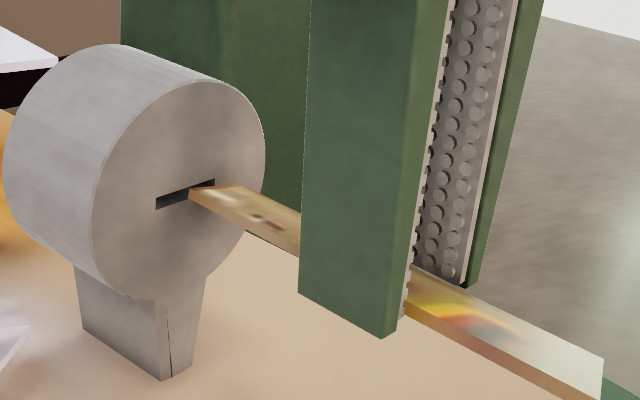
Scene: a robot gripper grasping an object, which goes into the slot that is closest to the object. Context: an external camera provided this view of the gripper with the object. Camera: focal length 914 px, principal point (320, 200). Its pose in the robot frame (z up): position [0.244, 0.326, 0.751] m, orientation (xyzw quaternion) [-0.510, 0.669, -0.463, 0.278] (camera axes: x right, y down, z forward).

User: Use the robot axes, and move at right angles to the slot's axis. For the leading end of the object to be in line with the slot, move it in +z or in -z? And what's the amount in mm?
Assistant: -z, 2 mm

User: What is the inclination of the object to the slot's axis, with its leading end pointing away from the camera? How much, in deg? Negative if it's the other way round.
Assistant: 1

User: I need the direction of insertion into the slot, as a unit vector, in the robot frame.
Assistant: [0.86, 0.51, 0.00]

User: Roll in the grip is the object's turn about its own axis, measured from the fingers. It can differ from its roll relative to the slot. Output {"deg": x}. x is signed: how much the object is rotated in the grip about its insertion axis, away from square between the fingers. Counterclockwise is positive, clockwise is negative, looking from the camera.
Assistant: {"deg": -13}

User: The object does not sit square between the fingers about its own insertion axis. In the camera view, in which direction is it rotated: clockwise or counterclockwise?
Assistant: Clockwise

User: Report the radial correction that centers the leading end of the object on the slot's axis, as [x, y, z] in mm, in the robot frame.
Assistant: [-2.2, 3.7, -1.8]

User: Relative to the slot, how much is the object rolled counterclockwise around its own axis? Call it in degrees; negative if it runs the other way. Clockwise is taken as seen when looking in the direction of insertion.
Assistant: -12

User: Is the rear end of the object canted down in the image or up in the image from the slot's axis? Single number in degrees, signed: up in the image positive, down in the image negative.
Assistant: -1

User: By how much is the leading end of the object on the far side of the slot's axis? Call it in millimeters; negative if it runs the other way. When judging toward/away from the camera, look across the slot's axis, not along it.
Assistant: 3

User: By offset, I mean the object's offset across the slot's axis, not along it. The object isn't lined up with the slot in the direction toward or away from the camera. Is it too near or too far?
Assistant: Too far

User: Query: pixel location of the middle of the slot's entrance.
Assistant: (186, 193)

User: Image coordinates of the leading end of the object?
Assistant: (213, 190)

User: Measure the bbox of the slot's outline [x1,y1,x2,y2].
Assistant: [155, 178, 214, 210]

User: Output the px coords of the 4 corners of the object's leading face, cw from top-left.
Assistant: (187, 186), (240, 183), (237, 192), (184, 196)

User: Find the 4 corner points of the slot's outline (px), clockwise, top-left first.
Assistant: (155, 197), (214, 178), (214, 189), (155, 210)

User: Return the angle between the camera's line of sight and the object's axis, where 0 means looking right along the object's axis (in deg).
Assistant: 49°

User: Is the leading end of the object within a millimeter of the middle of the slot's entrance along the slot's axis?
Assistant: no

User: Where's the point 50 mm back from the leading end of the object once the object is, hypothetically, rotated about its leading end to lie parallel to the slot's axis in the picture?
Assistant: (369, 264)
